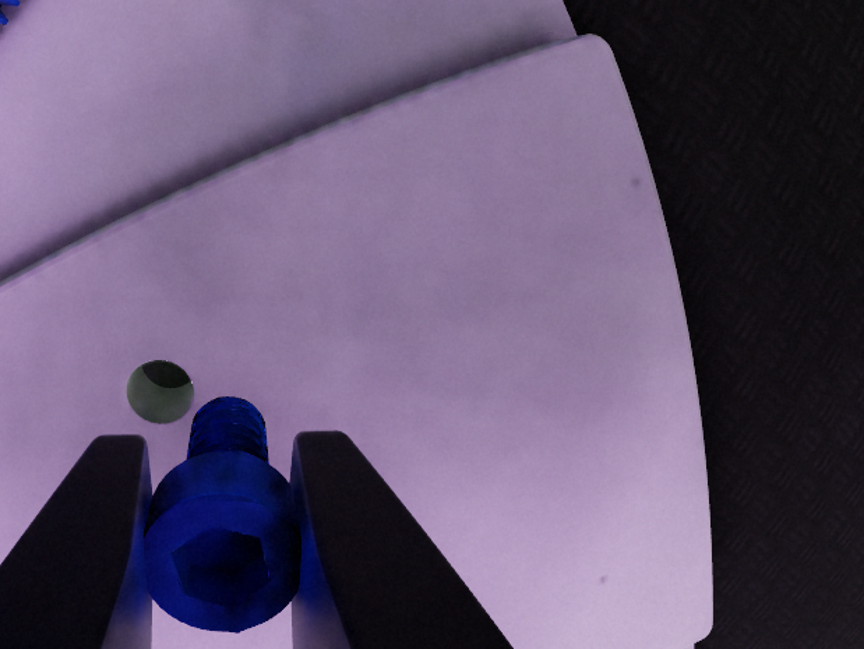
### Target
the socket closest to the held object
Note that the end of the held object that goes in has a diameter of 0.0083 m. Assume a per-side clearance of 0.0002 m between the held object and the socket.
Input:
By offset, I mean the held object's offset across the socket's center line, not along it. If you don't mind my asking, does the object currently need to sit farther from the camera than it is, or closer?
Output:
farther
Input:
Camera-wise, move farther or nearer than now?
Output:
Farther
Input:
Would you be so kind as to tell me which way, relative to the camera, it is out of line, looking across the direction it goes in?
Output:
Toward the camera
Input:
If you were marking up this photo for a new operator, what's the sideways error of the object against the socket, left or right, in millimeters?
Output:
Right, 9.0 mm
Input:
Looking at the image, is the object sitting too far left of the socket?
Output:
No
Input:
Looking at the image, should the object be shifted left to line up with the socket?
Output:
Yes
